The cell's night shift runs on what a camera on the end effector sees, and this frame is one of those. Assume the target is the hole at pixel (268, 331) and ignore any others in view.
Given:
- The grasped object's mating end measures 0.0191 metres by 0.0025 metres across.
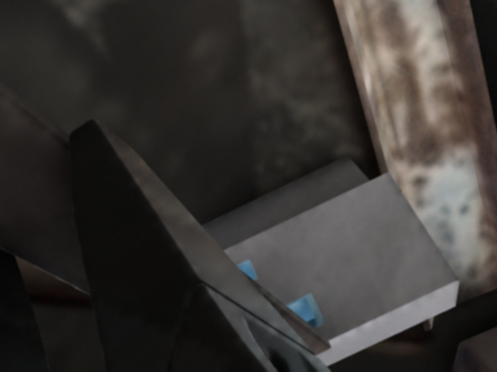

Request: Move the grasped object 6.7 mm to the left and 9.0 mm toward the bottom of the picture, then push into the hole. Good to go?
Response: Not yet. That move goes the wrong way. Swing the grasped object's back end 13° to the right and 5° toward the bottom of the picture, pivoting on its leading end. Shift the grasped object 6.7 mm to the left and 9.0 mm toward the top of the picture. Then slide it straight in.
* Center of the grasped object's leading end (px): [294, 363]
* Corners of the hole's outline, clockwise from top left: [220, 337], [305, 297], [318, 324], [230, 365]
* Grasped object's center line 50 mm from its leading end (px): [182, 287]
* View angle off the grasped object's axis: 26°
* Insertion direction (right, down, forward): [0.29, 0.54, 0.79]
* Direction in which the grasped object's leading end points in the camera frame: [0.50, 0.56, 0.66]
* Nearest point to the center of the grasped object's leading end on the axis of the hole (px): [262, 323]
